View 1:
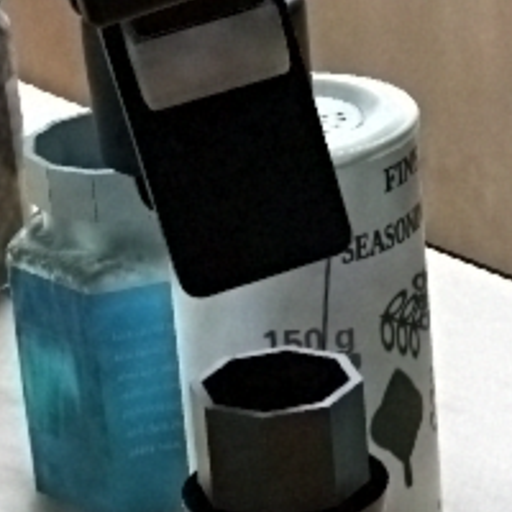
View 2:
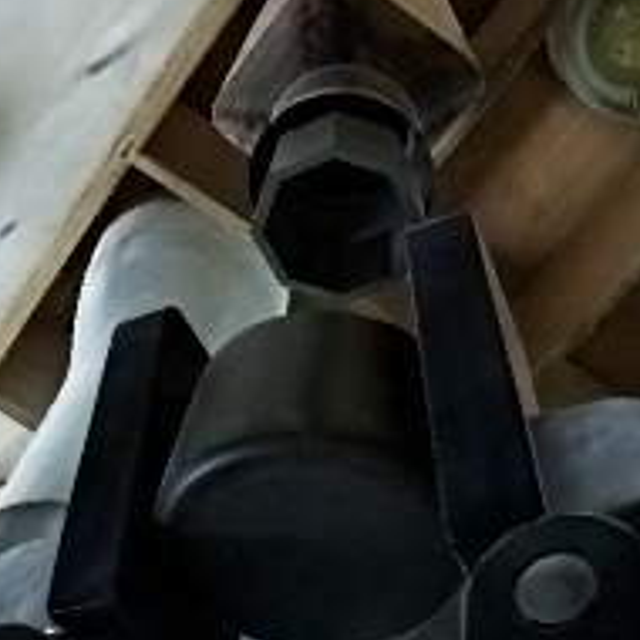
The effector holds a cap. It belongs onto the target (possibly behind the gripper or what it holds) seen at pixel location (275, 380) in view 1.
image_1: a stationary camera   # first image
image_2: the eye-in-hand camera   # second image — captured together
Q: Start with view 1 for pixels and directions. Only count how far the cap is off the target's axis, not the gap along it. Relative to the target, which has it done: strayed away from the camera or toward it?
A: away

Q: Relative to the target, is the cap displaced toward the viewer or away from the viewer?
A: Away from the viewer

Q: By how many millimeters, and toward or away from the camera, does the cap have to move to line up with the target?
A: 1.4 mm toward the camera.

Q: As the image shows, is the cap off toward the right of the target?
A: No

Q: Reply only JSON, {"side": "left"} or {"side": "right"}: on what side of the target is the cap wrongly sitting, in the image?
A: {"side": "left"}

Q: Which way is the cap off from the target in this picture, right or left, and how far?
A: Left, 5.8 mm
